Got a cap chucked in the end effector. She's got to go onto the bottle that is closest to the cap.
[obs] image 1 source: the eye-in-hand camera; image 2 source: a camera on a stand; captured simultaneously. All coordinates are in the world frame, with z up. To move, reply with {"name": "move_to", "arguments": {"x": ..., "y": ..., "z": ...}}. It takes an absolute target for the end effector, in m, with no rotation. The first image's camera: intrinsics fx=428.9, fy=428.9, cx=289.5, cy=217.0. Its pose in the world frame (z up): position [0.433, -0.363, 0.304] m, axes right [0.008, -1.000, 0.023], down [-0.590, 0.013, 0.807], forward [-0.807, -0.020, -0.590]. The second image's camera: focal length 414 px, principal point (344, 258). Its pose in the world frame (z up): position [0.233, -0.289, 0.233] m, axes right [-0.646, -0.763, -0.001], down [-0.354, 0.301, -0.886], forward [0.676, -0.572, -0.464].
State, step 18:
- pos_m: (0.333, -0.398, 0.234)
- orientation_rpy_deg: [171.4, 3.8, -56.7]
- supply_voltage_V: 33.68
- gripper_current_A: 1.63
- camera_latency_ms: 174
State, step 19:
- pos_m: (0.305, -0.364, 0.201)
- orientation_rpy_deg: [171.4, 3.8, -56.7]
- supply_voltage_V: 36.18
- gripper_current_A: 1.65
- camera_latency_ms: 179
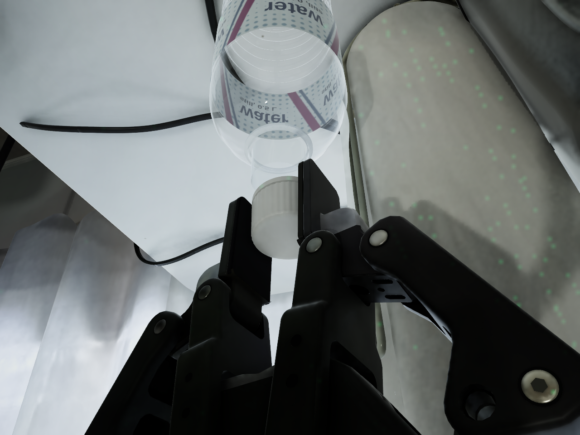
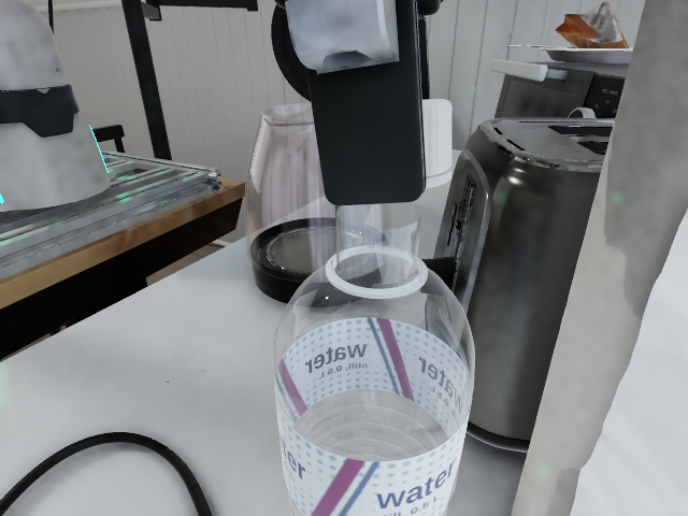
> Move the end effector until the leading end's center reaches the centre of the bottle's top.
{"name": "move_to", "arguments": {"x": 0.307, "y": -0.361, "z": 0.192}}

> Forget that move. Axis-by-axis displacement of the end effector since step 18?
(-0.028, 0.034, -0.033)
